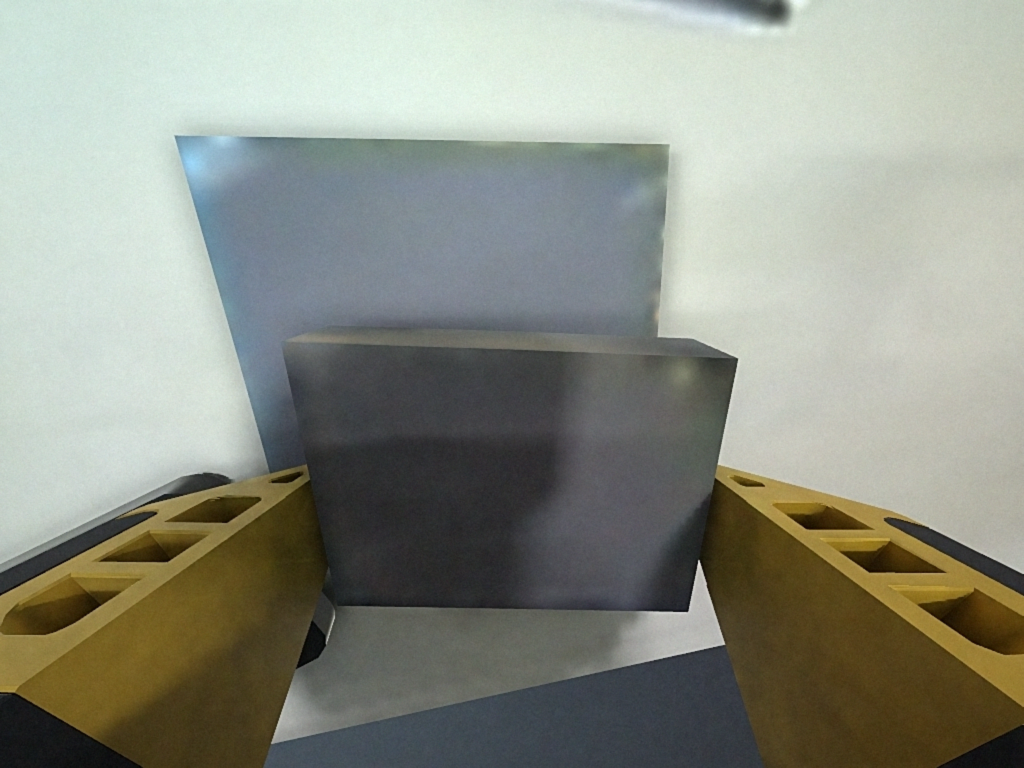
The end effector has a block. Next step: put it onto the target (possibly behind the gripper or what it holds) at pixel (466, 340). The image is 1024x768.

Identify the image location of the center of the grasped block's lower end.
(511, 451)
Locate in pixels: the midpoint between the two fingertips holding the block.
(512, 477)
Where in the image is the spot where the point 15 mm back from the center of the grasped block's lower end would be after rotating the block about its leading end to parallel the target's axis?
(522, 479)
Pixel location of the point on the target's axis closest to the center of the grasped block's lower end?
(468, 347)
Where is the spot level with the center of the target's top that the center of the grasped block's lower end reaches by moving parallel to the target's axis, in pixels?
(504, 434)
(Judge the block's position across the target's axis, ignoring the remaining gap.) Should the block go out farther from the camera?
No
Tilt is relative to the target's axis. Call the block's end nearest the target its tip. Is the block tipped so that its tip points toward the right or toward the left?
Its tip points toward the right.
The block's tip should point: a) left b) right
a
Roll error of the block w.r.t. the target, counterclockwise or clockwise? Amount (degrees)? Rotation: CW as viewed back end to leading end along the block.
clockwise, 3°
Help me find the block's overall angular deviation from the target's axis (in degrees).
11°
